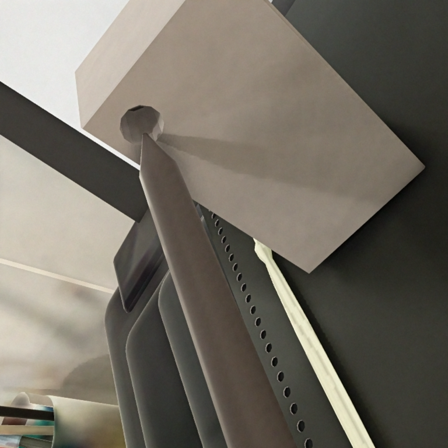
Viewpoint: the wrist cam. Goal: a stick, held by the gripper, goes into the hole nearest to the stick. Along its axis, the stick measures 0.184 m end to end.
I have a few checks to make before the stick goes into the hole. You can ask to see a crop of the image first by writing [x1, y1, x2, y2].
[80, 90, 220, 230]
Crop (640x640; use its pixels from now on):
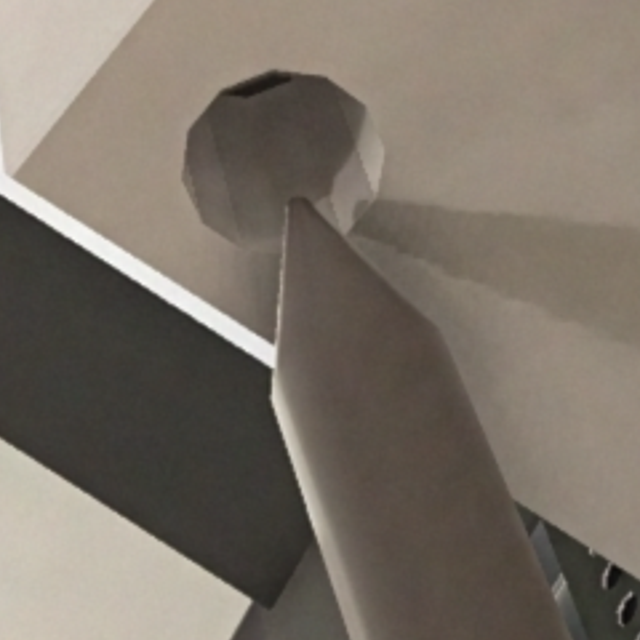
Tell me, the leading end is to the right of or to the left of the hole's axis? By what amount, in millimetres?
right, 0.1 mm
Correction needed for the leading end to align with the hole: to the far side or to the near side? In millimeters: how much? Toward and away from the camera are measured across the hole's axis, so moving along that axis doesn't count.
near side, 1.8 mm
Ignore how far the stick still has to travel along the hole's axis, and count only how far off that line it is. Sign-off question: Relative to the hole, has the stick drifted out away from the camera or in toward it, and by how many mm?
Out away from the camera, 1.8 mm
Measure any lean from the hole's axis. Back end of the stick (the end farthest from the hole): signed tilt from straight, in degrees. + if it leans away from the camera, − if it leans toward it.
7°
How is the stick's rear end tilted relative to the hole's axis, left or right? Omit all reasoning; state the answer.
right
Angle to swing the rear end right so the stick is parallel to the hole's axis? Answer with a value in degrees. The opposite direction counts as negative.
-2
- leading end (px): (296, 202)
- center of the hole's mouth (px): (284, 165)
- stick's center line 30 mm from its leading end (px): (448, 605)
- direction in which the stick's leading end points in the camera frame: [-0.31, -0.66, 0.68]
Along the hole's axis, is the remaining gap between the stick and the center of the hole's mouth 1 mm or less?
yes
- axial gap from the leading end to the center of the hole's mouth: 0.5 mm
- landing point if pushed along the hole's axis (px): (295, 197)
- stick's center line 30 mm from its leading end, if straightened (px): (406, 547)
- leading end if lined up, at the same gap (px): (285, 169)
